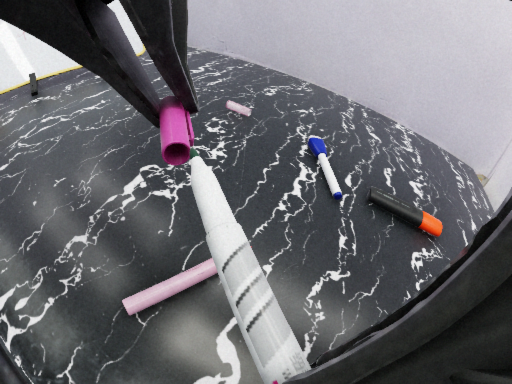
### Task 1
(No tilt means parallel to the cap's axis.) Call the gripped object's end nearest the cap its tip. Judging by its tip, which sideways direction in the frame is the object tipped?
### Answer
Left
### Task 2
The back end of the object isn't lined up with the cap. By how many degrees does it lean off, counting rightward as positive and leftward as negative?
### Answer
+5°
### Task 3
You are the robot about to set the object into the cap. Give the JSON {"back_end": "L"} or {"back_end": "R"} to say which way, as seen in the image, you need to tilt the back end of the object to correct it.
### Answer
{"back_end": "L"}
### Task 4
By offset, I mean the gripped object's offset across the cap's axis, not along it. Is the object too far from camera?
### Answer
No
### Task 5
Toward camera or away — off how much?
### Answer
2.4 mm toward the camera.
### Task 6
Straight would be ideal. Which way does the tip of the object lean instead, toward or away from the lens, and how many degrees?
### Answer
Toward the lens, 3°
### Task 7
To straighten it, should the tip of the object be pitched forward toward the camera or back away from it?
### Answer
The tip should be pitched back away from the camera.
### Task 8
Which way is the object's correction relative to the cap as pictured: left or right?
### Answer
Left
